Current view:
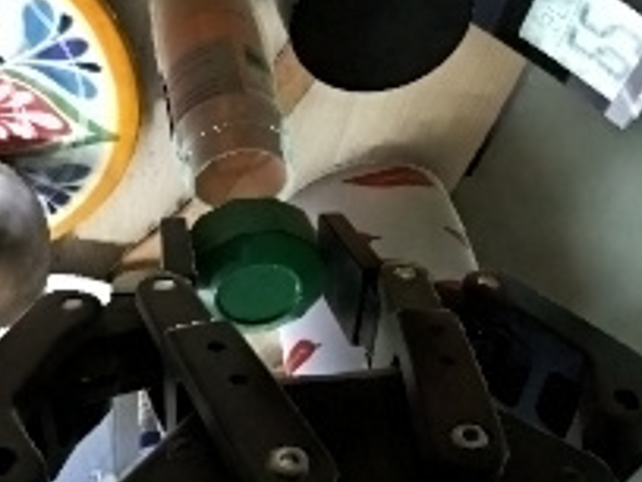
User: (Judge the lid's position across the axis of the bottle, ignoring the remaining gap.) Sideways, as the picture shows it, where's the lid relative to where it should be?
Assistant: Too far left
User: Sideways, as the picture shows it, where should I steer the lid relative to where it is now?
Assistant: Further right
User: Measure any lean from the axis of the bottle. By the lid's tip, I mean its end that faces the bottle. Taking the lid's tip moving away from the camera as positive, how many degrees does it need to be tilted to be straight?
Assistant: -16°
